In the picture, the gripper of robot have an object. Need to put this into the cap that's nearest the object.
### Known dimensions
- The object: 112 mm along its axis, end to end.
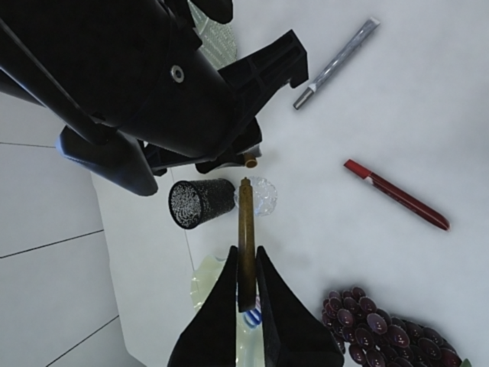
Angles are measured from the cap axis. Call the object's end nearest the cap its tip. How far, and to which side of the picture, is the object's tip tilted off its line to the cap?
8° to the right

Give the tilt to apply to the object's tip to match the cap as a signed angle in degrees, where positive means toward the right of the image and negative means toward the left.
-8°

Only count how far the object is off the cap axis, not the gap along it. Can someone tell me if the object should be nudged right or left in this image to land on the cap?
It should be nudged right.

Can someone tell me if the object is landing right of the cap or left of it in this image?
It's landing left of it.

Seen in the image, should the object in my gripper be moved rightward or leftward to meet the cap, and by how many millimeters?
Rightward, 9 mm

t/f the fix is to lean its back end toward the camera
true

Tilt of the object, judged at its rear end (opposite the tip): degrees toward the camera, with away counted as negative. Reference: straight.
-3°

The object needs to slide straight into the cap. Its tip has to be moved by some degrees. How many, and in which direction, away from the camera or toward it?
3 degrees, away from the camera.
